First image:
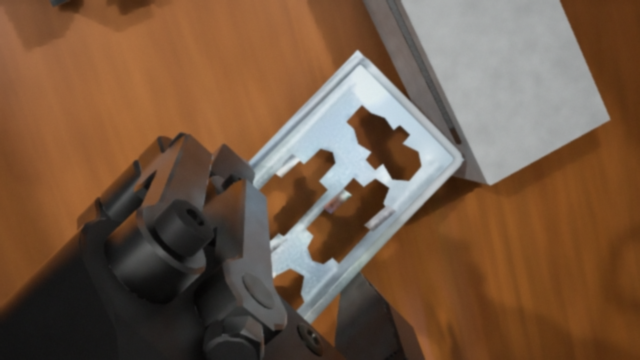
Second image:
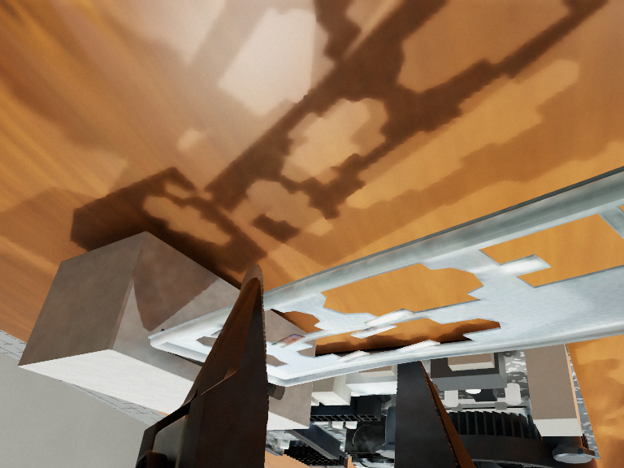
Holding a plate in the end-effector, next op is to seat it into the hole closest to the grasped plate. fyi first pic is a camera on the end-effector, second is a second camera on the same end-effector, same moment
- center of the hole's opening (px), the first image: x=417, y=56
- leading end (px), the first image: x=415, y=104
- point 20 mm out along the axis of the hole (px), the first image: x=363, y=84
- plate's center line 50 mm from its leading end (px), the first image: x=307, y=216
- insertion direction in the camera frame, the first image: [0.88, -0.47, 0.07]
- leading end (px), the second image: x=221, y=364
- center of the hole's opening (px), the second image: x=230, y=369
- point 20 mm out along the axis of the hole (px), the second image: x=276, y=363
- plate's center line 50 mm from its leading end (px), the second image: x=324, y=340
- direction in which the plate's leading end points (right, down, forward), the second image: [-0.63, 0.31, 0.71]
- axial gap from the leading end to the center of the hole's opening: 8.5 mm
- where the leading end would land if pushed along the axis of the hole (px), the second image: x=202, y=367
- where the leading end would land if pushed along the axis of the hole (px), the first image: x=438, y=91
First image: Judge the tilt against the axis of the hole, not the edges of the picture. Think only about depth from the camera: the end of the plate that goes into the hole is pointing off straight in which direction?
Away from the camera
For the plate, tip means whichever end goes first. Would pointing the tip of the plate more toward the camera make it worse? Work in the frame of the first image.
No
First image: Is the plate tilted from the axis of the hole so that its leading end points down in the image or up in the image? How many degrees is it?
up, 18°
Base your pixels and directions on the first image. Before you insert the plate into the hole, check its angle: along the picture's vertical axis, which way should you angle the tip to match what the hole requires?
Down
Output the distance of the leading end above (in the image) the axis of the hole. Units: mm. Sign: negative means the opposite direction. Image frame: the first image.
-13.2
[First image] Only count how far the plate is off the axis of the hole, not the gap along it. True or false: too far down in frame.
True
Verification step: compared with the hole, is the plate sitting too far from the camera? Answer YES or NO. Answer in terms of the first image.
NO
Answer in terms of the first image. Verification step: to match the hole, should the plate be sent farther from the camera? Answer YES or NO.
YES
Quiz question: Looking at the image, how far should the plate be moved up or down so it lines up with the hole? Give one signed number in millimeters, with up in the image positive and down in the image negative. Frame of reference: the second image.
-1.9 mm
